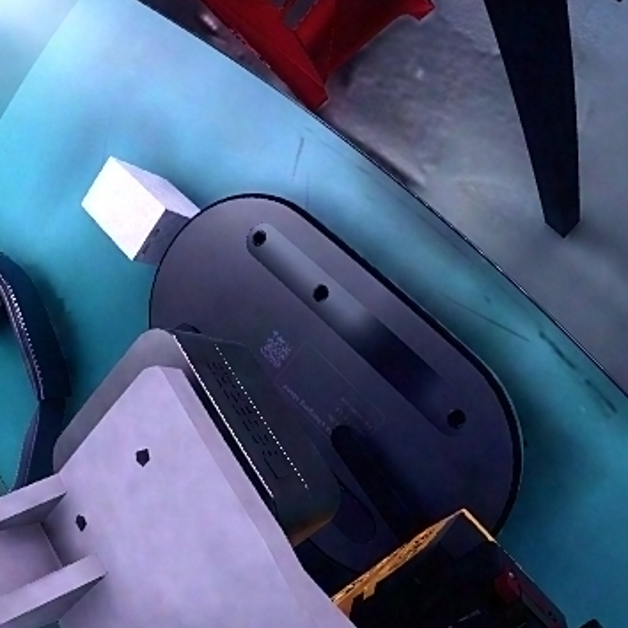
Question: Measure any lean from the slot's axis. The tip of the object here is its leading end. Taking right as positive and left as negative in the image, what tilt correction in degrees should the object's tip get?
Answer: -9.2°

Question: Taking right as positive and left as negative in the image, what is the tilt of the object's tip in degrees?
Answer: 9.2°

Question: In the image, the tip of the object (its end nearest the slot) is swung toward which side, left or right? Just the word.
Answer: right

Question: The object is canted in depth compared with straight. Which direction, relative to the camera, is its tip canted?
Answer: Toward the camera

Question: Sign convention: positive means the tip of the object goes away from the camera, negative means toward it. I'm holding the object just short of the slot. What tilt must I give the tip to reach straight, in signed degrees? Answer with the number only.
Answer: 2.7
